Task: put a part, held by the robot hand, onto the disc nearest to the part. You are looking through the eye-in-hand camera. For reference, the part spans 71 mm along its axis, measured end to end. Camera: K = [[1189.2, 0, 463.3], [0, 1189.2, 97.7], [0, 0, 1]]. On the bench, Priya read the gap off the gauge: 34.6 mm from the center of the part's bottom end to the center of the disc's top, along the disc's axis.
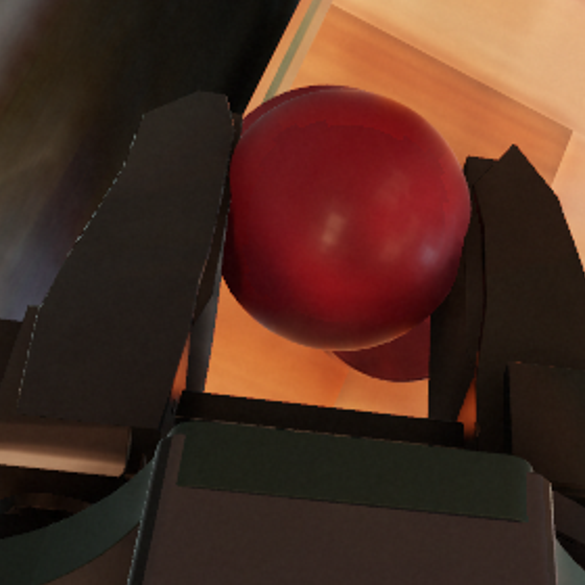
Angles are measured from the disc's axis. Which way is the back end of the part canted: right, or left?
It's canted left.

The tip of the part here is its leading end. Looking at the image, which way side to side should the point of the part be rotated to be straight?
Left

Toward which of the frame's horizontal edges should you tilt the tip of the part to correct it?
Toward the bottom edge

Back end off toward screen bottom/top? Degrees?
Toward screen bottom, 9°

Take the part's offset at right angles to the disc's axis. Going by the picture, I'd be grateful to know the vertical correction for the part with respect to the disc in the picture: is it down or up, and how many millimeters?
Down, 9.7 mm

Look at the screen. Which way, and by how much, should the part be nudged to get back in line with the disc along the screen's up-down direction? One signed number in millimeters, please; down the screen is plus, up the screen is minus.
+9.7 mm
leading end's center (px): [327, 203]
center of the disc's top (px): [405, 277]
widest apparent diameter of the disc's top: 206 px
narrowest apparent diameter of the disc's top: 196 px
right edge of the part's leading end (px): [444, 208]
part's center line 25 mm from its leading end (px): [333, 209]
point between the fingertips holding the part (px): [345, 174]
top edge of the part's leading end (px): [330, 85]
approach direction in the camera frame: [-0.32, 0.20, 0.93]
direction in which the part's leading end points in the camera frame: [-0.15, 0.05, 0.99]
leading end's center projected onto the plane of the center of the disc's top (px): [287, 224]
